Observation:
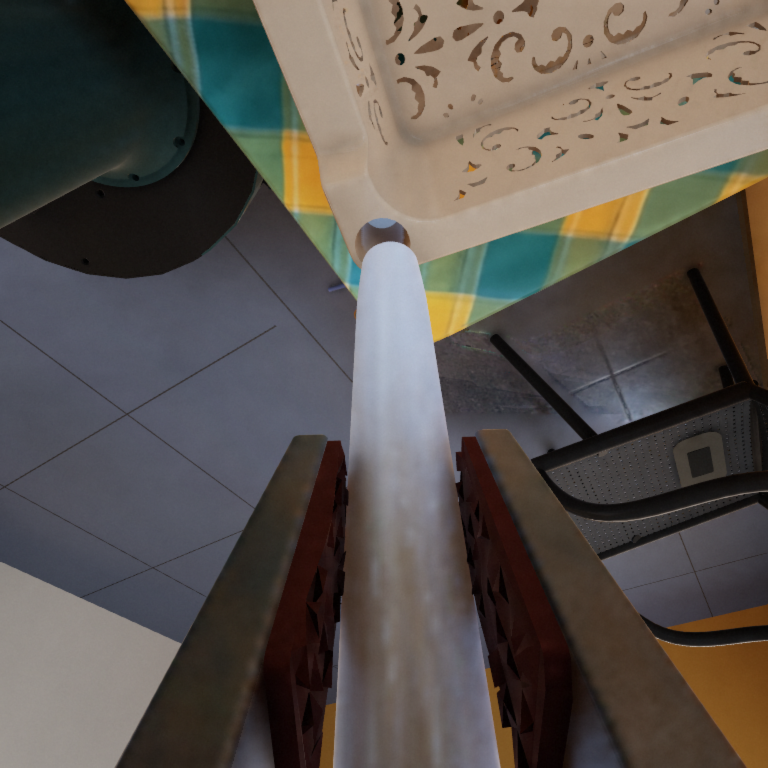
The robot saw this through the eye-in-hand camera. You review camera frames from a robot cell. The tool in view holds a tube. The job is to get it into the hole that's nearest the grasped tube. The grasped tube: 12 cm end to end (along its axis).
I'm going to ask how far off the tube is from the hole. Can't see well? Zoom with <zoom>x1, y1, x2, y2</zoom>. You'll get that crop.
<zoom>270, 190, 520, 440</zoom>
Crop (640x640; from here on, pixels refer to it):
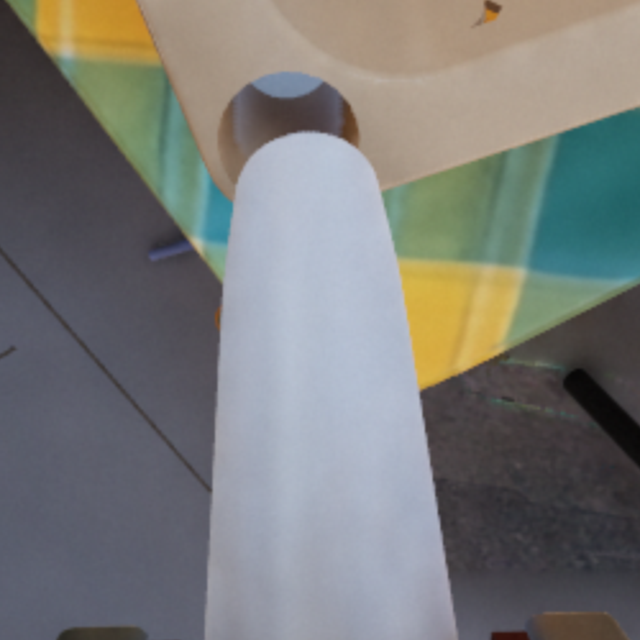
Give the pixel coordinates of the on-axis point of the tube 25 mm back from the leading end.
(314, 338)
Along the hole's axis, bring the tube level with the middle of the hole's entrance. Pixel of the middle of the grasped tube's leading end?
(305, 140)
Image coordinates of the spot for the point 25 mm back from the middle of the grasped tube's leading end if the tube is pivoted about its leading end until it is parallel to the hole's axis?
(311, 321)
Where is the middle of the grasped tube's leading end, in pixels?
(307, 196)
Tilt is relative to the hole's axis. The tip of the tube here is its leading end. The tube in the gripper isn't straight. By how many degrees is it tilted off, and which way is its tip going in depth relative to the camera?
4°, tip toward the camera
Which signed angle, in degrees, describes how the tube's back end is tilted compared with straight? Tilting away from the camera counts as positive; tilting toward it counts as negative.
+4°
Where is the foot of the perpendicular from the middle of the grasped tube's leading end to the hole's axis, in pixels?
(288, 198)
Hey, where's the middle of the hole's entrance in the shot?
(288, 142)
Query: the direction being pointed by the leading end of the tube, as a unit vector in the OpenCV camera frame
[-0.02, -0.69, 0.72]
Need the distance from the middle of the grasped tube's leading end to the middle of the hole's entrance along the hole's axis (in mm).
14.6
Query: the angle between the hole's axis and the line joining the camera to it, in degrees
23
